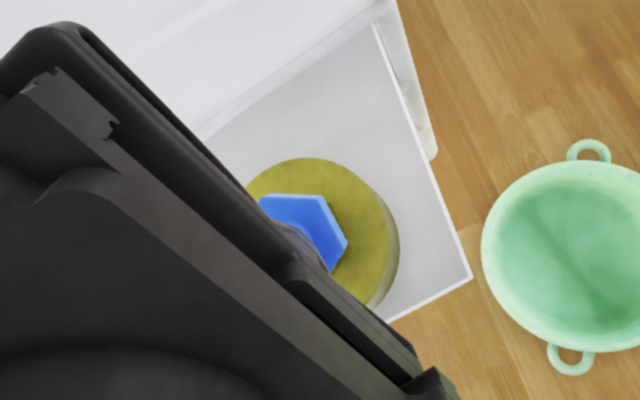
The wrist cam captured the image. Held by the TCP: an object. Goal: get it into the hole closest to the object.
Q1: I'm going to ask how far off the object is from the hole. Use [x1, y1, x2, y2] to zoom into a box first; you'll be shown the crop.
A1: [210, 160, 410, 360]
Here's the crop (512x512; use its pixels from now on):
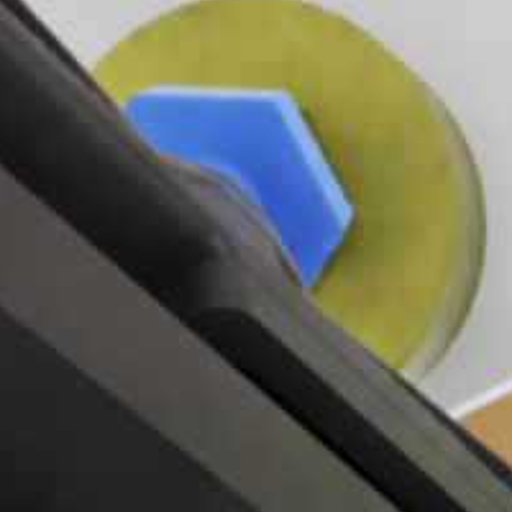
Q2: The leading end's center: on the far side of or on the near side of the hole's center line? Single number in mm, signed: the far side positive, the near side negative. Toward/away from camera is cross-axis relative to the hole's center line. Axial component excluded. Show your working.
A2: Leading end at (218, 205), hole at (227, 214)
Gap along the axis ≈ 19.3 mm
Pushed straight in, it lands at (256, 213)
Its miss has a component of 27.9 px to the near side
Scale that way ≈ 4.69 px/mm
Offset = 27.9 / 4.69 = 5.9 mm
So: -5.9
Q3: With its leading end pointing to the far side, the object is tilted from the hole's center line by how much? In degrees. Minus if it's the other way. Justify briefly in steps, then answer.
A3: Leading end at (218, 205)
10 mm back along its center line: (205, 216)
If it were straight, that would be at (195, 199)
The difference has a component of 11.4 px to the near side
At about 5.31 px/mm, that's 11.4 / 5.31 = 2.1 mm
Its tail end leans asin(2.1 / 10) = 12° that way, so its leading end points to the far side
So: 12
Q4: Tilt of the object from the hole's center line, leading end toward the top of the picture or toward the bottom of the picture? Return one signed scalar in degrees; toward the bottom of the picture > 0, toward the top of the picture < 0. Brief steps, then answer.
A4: Leading end at (218, 205)
10 mm back along its center line: (205, 216)
If it were straight, that would be at (195, 199)
The difference has a component of 14.6 px toward the bottom of the picture
At about 5.85 px/mm, that's 14.6 / 5.85 = 2.5 mm
Its tail end leans asin(2.5 / 10) = 14° that way, so its leading end points toward the top of the picture
So: -14
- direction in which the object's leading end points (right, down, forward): [0.17, -0.11, 0.98]
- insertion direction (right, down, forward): [0.34, 0.17, 0.93]
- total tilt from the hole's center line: 19 degrees
